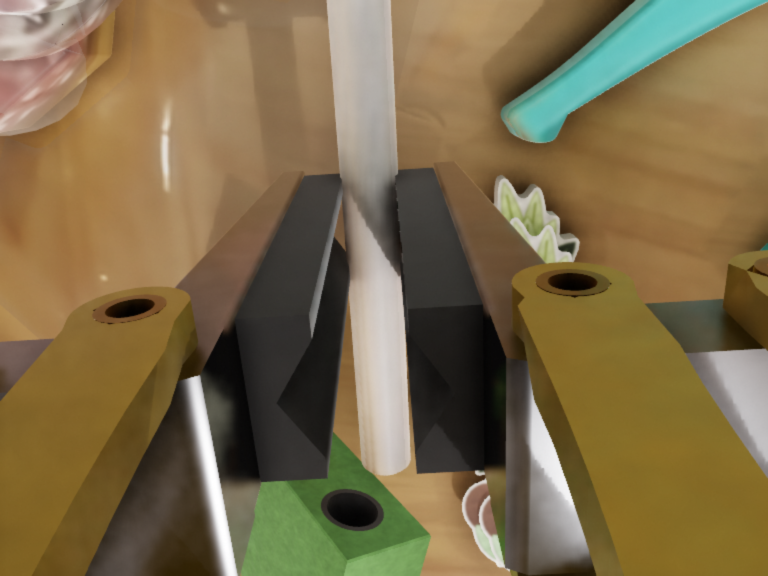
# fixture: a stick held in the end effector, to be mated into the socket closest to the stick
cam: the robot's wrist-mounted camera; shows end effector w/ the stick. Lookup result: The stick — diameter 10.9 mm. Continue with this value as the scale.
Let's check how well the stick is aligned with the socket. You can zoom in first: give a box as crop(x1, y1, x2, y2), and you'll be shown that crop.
crop(240, 296, 520, 576)
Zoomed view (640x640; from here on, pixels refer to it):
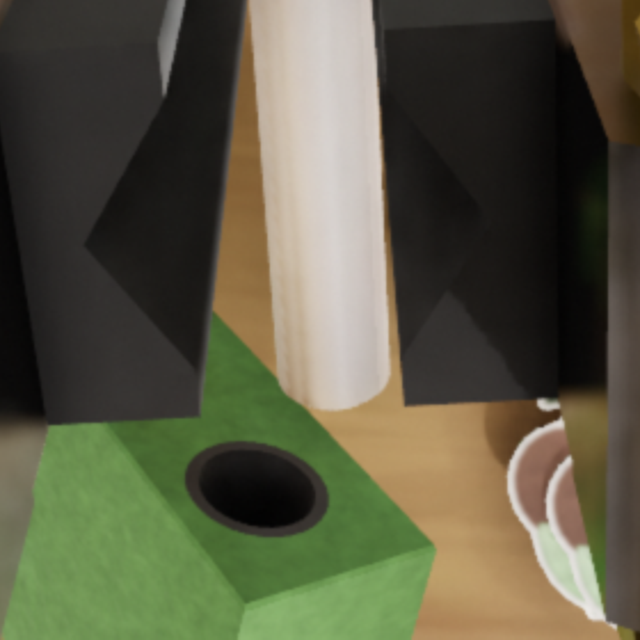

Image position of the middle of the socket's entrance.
[257, 487]

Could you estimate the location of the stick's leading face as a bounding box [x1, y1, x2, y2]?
[278, 346, 390, 414]

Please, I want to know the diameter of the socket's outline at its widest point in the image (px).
120

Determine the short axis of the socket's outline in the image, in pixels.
75

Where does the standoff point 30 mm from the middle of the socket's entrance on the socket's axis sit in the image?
[320, 219]

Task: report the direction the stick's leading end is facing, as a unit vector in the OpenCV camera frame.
[0.05, 0.93, 0.36]

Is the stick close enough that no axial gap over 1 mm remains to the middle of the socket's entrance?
no

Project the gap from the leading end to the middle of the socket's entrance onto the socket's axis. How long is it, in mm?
11.6 mm

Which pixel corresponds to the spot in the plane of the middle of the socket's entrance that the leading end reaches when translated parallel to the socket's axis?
[310, 476]

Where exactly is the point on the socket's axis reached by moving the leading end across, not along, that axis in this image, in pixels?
[280, 387]

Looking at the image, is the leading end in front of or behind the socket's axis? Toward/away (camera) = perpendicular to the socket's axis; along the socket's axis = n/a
behind

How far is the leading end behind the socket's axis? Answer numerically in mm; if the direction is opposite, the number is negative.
3.8

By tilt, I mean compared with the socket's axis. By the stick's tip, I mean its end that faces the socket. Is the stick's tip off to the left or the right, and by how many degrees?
The right, 14°

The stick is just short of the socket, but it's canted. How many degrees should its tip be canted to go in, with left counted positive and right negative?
+14°

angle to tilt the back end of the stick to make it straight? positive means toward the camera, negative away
-5°

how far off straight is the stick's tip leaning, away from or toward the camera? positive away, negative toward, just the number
+5°

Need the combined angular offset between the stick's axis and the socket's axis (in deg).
15
